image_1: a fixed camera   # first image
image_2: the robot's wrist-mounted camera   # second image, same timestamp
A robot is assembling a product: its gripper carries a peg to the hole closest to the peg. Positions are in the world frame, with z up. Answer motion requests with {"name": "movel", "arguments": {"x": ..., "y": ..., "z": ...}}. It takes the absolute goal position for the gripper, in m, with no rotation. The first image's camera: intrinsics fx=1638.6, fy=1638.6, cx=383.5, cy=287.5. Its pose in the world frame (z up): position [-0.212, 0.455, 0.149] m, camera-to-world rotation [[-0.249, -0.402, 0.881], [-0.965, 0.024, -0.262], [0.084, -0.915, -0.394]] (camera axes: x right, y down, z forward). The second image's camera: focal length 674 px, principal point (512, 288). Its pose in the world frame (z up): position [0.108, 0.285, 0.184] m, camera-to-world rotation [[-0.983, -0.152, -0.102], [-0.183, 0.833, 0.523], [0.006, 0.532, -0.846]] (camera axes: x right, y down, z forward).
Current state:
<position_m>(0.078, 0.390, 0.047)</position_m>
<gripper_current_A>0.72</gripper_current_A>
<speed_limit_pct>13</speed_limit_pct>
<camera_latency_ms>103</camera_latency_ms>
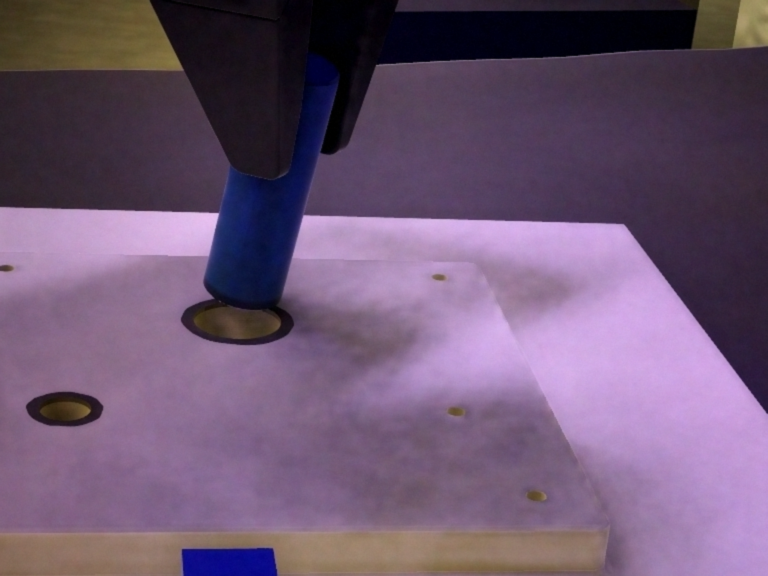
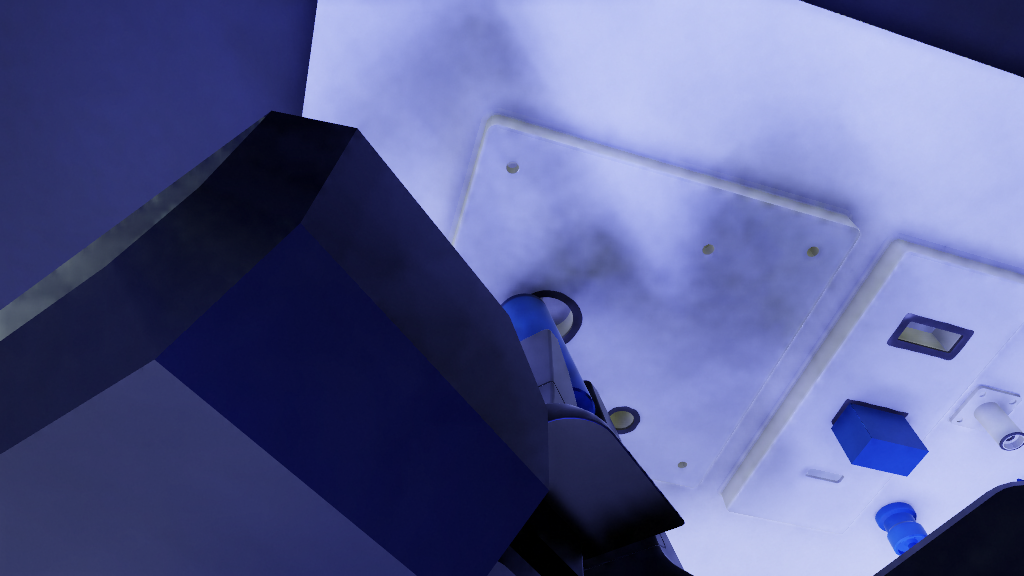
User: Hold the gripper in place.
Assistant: {"name": "movel", "arguments": {"x": 0.078, "y": 0.390, "z": 0.047}}

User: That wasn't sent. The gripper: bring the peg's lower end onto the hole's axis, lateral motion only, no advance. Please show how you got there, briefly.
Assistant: Now at (0.078, 0.390, 0.047)
Move by (-0.008, 0.002, 0.000)
x: 0.078 - 0.008 = 0.070
y: 0.390 + 0.002 = 0.392
z: 0.047 + 0.000 = 0.047
=> {"name": "movel", "arguments": {"x": 0.070, "y": 0.392, "z": 0.047}}
